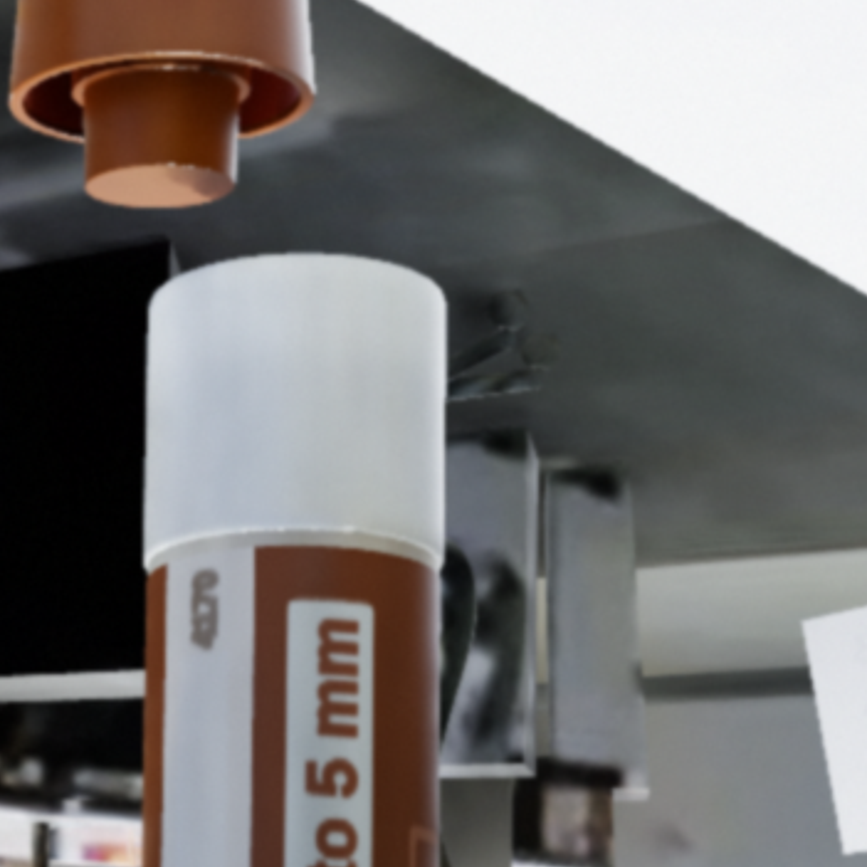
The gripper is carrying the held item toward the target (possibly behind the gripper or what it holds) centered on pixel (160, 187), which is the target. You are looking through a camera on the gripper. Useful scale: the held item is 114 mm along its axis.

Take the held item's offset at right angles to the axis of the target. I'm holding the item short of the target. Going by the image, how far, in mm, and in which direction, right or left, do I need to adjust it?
8.3 mm, left

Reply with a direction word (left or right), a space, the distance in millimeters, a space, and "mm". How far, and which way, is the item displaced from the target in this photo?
right 8.3 mm

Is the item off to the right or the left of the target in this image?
The right

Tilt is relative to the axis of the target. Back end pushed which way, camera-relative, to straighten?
Away from the camera.

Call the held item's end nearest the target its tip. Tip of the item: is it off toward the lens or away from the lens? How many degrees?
Away from the lens, 5.5°
